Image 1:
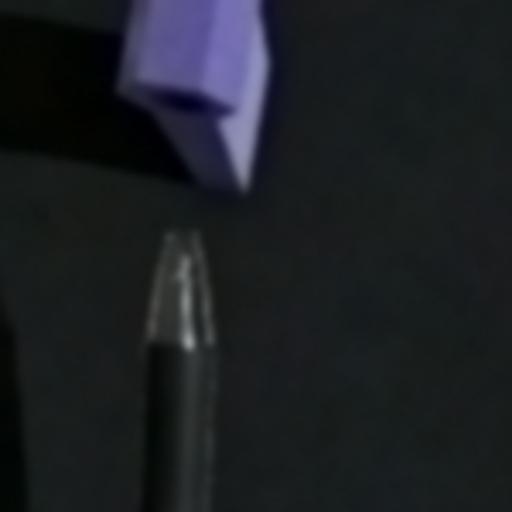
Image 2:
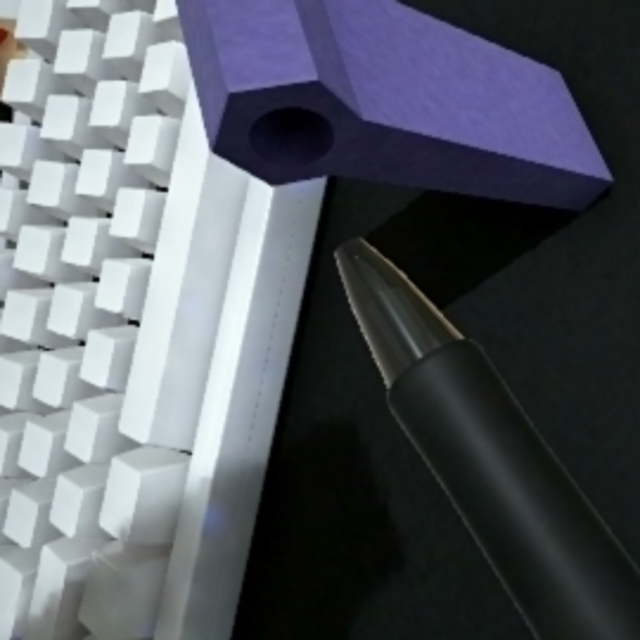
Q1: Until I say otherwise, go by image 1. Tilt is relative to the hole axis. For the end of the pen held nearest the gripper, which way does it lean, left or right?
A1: right
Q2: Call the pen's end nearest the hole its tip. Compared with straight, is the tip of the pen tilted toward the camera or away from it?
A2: The tip is tilted 11° toward the camera.
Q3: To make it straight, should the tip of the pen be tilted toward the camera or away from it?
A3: The tip should be tilted 11° away from the camera.
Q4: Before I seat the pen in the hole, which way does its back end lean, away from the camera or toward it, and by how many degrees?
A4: Away from the camera, by 11 degrees.
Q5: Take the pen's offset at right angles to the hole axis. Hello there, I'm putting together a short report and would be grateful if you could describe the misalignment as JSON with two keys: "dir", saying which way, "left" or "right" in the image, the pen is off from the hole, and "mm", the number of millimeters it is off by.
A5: {"dir": "right", "mm": 4}
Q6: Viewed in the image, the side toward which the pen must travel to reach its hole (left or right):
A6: Left
